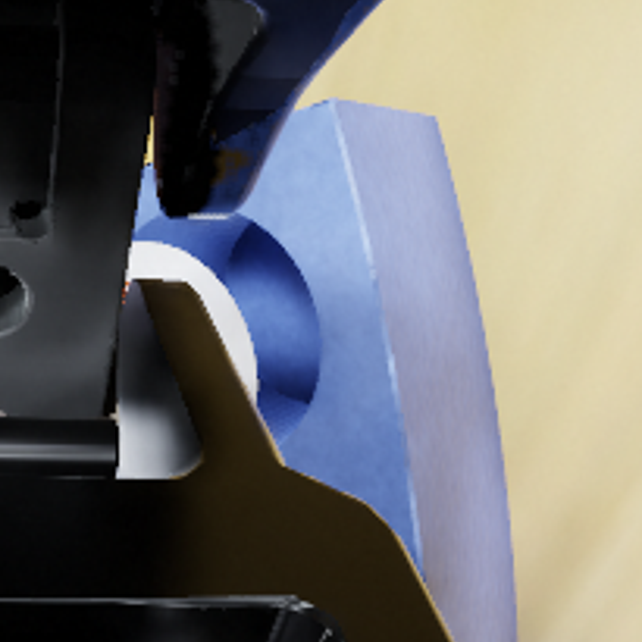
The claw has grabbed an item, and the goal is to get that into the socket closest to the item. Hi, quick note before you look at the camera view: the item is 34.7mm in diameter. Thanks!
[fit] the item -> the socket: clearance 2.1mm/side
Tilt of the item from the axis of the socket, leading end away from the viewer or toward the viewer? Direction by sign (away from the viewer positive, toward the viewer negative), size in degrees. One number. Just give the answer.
-4
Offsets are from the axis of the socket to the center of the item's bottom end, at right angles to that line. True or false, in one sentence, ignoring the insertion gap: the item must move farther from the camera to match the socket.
False, it must not move farther from the camera.
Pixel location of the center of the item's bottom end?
(157, 365)
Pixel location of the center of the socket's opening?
(202, 337)
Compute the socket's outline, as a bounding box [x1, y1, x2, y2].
[104, 205, 321, 463]
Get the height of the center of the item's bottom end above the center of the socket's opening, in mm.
10
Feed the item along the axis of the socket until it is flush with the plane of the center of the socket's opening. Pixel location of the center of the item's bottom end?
(197, 352)
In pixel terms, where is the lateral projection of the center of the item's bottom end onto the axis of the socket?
(163, 350)
